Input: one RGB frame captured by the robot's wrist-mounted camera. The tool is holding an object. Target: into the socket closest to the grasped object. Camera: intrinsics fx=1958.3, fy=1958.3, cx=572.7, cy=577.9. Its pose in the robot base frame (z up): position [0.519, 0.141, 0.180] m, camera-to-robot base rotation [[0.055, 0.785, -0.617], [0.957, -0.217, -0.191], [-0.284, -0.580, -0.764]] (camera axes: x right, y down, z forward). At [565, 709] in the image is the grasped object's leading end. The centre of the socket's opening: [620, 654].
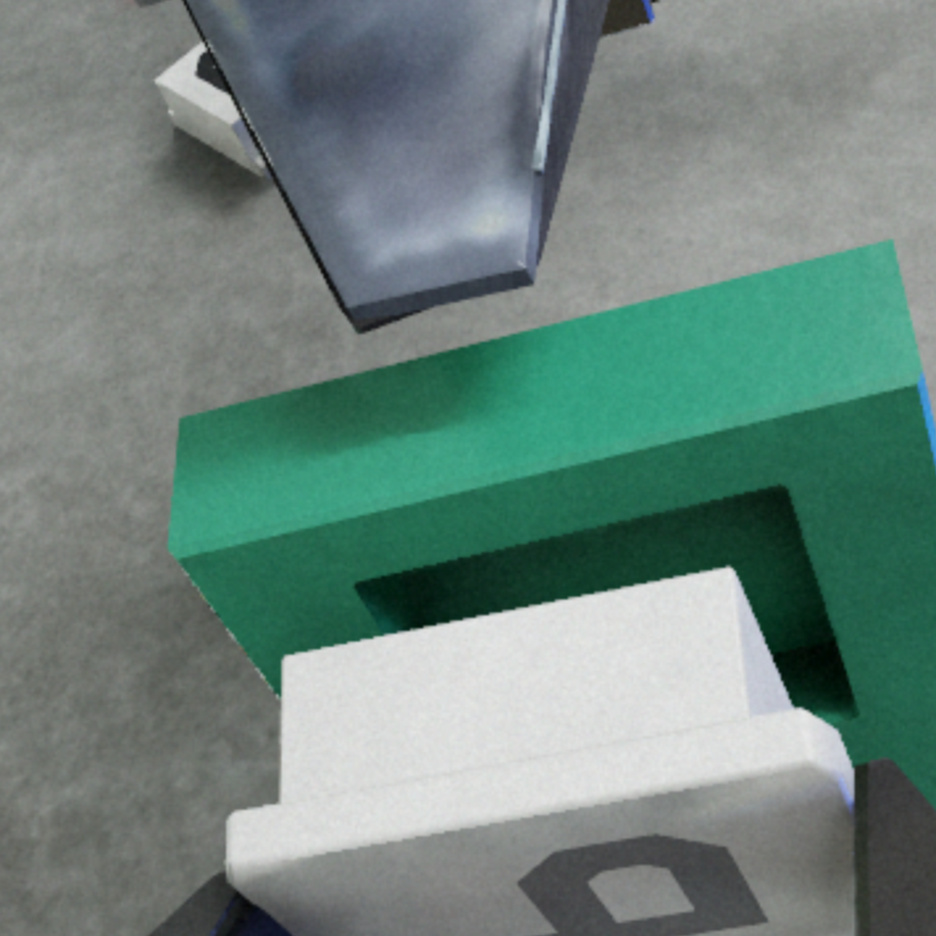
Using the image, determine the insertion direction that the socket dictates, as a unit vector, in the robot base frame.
[-1.00, 0.00, 0.00]

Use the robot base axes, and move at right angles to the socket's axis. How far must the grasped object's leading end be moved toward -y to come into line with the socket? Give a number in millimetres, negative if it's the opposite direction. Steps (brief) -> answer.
Move to the right ≈ 3.4 mm, along [0.00, 0.97, -0.23]
Move away from the viewer ≈ 14.2 mm, along [0.00, -0.23, -0.97]
y: 3.4 × 0.97 + 14.2 × -0.23 = 0.0 mm
So: 0.0

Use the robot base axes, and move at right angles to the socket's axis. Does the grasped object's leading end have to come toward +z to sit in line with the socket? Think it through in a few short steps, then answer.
Move to the right ≈ 3.4 mm, along [0.00, 0.97, -0.23]
Move away from the viewer ≈ 14.2 mm, along [0.00, -0.23, -0.97]
z: 3.4 × -0.23 + 14.2 × -0.97 = -14.6 mm
So: no

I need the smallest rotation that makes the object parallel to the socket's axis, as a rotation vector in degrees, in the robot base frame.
[0, -6, 2]

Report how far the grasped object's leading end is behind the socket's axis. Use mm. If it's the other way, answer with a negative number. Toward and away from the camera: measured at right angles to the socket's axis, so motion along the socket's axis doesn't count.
-14.2

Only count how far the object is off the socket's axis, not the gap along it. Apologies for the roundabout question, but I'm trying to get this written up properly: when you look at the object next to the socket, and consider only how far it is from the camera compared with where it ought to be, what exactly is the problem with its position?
It's too close to the camera

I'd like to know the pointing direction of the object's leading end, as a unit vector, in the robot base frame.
[-0.99, 0.03, 0.10]

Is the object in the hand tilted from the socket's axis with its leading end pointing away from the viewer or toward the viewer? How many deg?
6° toward

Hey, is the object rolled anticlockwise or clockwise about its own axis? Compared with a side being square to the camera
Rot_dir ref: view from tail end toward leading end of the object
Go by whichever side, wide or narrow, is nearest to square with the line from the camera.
anticlockwise

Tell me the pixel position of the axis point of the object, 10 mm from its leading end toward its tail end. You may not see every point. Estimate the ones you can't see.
[575, 884]

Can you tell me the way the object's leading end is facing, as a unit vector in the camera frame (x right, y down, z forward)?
[-0.06, -0.85, 0.53]

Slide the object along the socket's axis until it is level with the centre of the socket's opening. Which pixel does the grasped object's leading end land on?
[552, 513]
